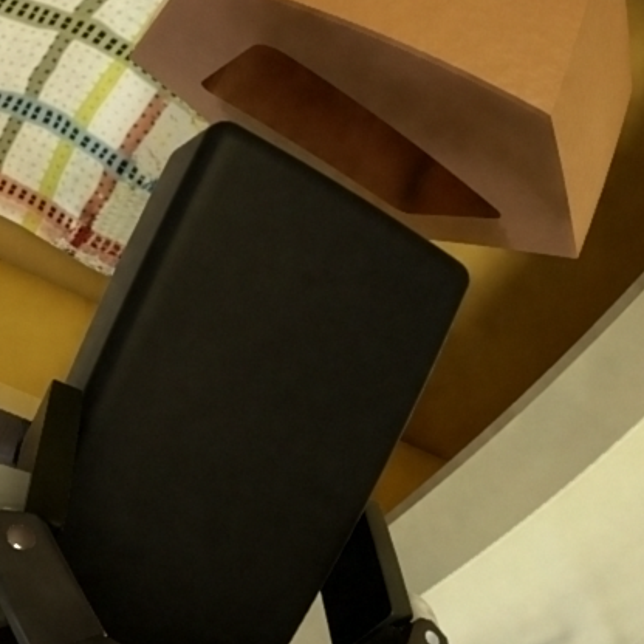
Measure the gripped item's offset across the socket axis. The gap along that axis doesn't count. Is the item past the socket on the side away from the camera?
Yes
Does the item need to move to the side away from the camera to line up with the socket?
No
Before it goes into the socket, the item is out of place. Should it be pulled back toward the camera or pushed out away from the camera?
Pulled back
